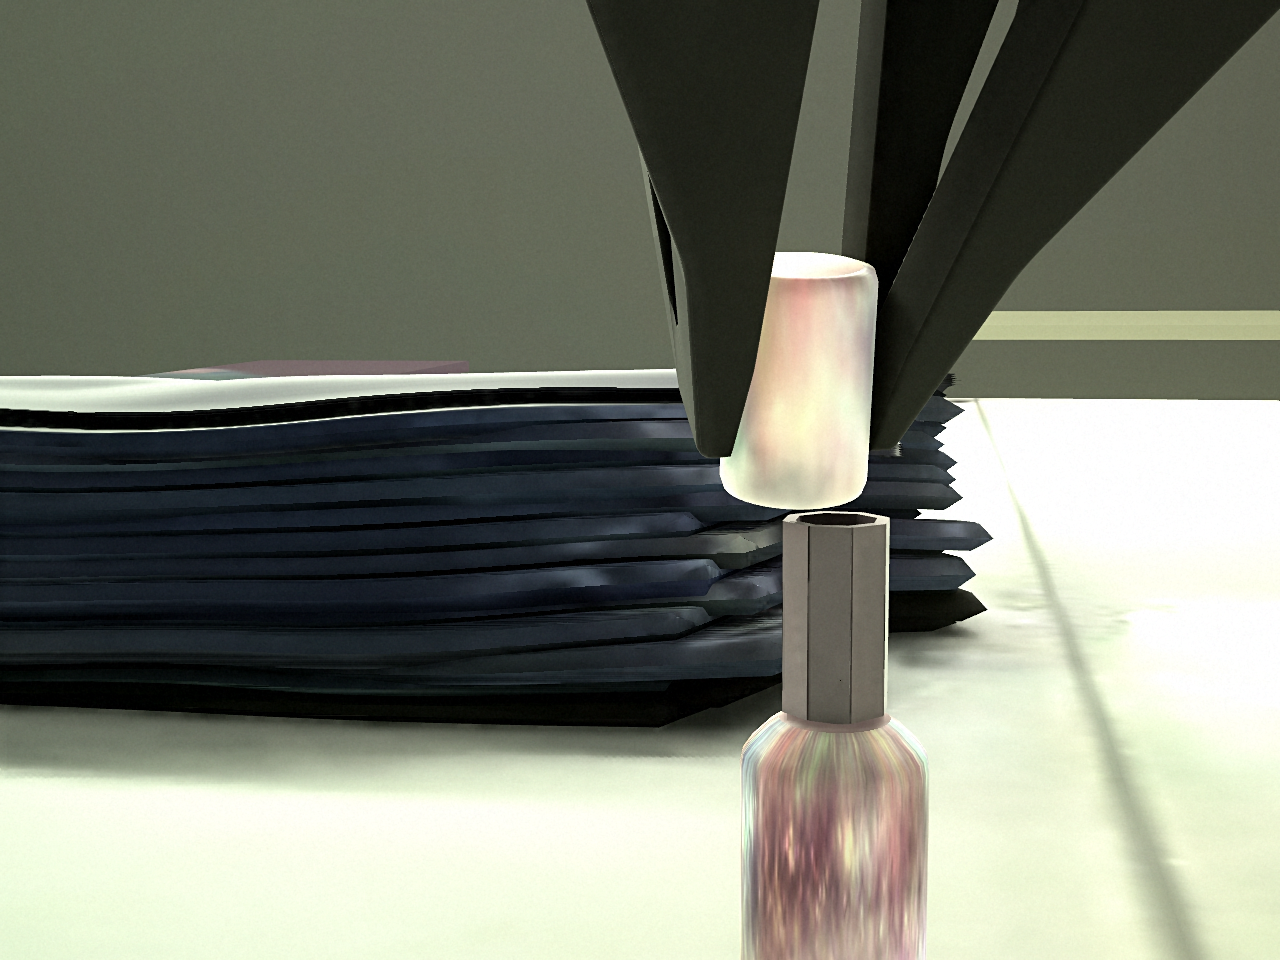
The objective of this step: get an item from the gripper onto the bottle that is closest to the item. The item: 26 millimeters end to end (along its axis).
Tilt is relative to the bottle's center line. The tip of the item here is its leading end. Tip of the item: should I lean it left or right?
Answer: Right.

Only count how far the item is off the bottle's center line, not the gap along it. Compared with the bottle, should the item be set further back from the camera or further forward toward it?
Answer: Further back

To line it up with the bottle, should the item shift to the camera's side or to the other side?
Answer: the other side

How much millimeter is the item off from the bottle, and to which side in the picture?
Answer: 5.1 mm to the left

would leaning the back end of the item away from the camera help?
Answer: yes

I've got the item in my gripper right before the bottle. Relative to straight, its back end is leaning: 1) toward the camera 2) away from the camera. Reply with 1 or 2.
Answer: 1
